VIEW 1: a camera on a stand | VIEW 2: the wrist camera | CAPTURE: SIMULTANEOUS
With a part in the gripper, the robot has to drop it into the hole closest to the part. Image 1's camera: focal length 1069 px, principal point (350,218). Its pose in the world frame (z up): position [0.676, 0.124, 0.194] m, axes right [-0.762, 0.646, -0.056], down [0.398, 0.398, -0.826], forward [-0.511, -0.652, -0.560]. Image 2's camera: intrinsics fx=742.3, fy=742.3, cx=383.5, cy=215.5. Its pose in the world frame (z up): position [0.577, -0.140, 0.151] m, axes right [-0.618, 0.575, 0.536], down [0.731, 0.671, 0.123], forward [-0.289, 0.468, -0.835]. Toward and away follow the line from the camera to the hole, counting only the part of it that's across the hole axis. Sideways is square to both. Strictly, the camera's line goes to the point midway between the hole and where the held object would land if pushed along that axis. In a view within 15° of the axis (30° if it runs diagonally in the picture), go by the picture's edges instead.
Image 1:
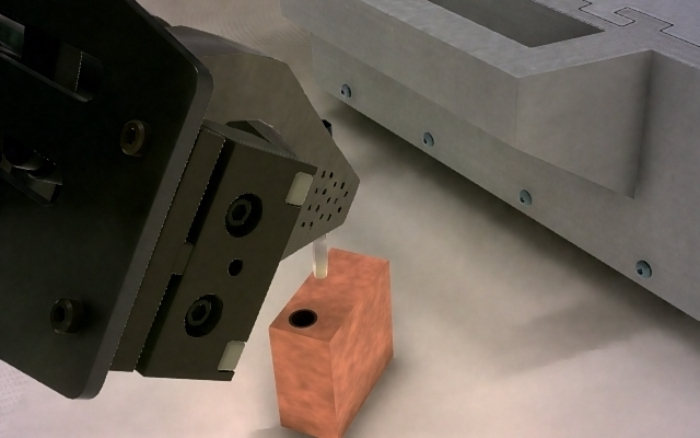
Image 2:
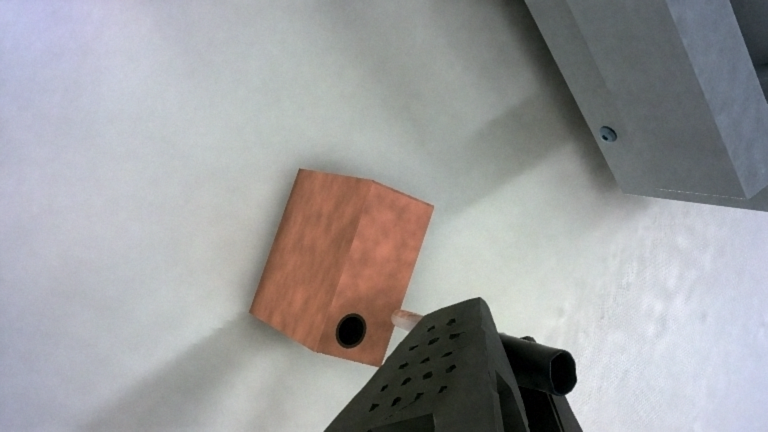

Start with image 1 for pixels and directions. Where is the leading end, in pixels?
(320,276)

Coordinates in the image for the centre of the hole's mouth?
(302,318)

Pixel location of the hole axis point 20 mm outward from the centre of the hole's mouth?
(296,256)

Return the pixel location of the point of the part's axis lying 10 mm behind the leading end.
(320,244)

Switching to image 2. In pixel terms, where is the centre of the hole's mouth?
(351,330)

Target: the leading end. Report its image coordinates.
(396,317)

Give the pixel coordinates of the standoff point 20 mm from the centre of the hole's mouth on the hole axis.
(403,357)

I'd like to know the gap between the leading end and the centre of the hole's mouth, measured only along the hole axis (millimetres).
9.8 mm

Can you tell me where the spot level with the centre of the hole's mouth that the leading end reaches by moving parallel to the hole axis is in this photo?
(370,306)

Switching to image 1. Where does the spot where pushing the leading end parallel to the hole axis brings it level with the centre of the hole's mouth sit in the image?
(323,306)

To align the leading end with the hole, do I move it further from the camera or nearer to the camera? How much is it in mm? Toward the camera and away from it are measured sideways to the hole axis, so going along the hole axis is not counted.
nearer, 3.9 mm

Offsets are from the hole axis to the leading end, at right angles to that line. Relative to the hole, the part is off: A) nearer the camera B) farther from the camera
B

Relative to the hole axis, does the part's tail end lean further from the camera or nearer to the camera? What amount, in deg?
further, 3°

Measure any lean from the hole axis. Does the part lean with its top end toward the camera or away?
away

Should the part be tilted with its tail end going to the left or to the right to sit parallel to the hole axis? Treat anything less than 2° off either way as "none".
left
